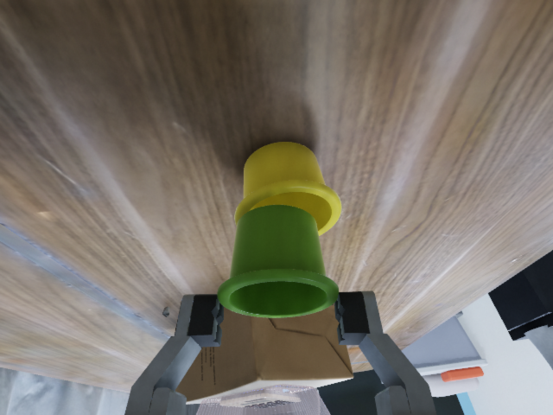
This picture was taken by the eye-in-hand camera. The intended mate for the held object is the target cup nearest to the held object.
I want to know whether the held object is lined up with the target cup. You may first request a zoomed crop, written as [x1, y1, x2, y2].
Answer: [150, 150, 360, 360]
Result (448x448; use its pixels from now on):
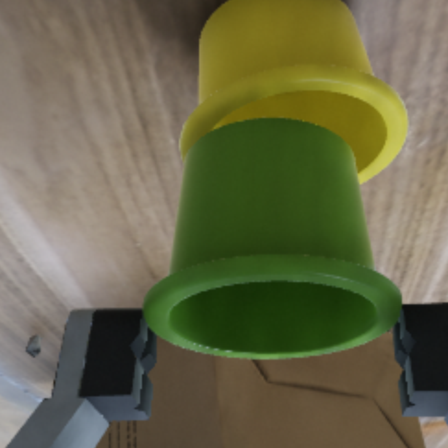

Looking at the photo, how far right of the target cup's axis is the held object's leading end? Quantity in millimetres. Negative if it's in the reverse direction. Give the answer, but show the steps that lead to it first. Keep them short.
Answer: Leading end at (269, 166), target cup at (295, 150)
Gap along the axis ≈ 5.6 mm
Pushed straight in, it lands at (266, 146)
Its miss has a component of 27.9 px left
Scale that way ≈ 4.2 px/mm
Offset = 27.9 / 4.2 = 6.6 mm
=> -6.6

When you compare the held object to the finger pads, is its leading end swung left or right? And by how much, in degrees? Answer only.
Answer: 1 degree left

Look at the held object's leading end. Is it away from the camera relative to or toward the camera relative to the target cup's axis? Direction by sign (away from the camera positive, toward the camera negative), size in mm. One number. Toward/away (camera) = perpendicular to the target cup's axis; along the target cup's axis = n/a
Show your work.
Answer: Leading end at (269, 166), target cup at (295, 150)
Gap along the axis ≈ 5.6 mm
Pushed straight in, it lands at (266, 146)
Its miss has a component of 8.1 px toward the camera
Scale that way ≈ 2.31 px/mm
Offset = 8.1 / 2.31 = 3.5 mm
=> -3.5

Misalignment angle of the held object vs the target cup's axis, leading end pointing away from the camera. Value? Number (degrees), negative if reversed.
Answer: 1

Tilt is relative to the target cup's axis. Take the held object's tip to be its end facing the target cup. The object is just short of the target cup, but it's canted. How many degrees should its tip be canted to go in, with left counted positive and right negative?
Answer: +5°
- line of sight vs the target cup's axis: 57 degrees
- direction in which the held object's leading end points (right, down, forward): [-0.02, -0.81, 0.59]
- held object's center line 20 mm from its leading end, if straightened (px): (280, 245)
